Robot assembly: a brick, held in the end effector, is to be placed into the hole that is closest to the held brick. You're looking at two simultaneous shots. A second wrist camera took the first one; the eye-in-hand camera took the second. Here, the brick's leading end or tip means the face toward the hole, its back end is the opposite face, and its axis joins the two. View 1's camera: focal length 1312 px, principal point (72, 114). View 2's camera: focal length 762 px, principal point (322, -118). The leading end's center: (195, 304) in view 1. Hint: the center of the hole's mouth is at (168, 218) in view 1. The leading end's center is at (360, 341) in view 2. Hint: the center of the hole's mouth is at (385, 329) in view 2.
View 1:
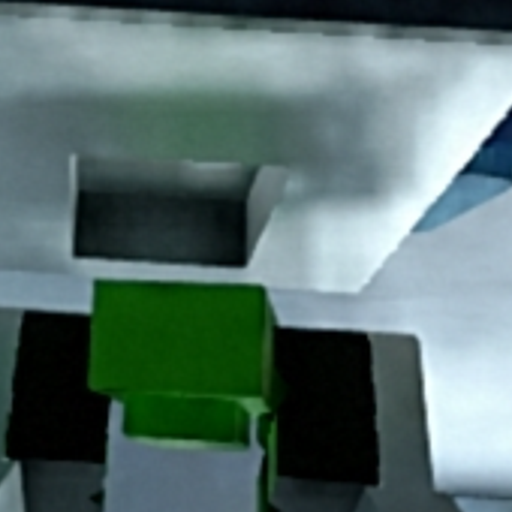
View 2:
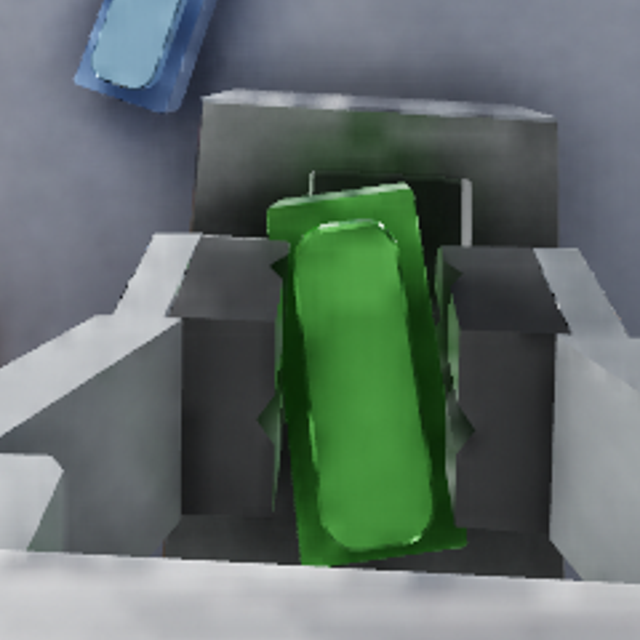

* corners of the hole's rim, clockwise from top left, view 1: (70, 153), (293, 167), (246, 269), (71, 258)
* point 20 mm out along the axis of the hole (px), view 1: (160, 410)
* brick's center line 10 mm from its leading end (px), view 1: (191, 403)
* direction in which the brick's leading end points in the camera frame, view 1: [0.06, -0.96, 0.27]
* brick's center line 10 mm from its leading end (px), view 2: (360, 366)
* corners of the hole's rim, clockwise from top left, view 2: (310, 169), (471, 178), (468, 507), (293, 492)
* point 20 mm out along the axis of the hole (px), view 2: (392, 400)
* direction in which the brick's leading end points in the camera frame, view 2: [0.04, 0.33, 0.94]
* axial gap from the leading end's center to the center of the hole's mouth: 8.8 mm
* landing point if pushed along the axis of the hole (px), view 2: (360, 316)
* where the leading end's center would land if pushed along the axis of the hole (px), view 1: (198, 223)
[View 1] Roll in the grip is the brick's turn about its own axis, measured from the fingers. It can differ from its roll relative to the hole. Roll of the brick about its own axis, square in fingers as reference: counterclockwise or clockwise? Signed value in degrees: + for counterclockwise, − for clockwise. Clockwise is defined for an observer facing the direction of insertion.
9
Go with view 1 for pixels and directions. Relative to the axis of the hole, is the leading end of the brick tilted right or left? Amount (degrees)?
0°
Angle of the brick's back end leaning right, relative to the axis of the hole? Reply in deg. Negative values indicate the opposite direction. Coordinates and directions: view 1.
0
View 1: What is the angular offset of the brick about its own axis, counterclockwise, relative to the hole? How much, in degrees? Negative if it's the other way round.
11
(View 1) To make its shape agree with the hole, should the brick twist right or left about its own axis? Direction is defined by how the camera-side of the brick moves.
right
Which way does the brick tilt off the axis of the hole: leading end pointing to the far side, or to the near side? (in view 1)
near side
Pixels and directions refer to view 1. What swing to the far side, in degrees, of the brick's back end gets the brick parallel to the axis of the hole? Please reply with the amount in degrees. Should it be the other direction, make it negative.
-6
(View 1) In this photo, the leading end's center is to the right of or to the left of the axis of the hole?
right
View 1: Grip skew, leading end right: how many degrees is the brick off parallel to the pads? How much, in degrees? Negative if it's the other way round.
-1
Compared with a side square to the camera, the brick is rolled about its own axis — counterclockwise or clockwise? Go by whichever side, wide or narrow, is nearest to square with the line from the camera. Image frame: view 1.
counterclockwise
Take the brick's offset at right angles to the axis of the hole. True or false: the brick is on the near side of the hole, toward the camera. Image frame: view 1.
False
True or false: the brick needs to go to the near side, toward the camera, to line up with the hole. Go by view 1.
True
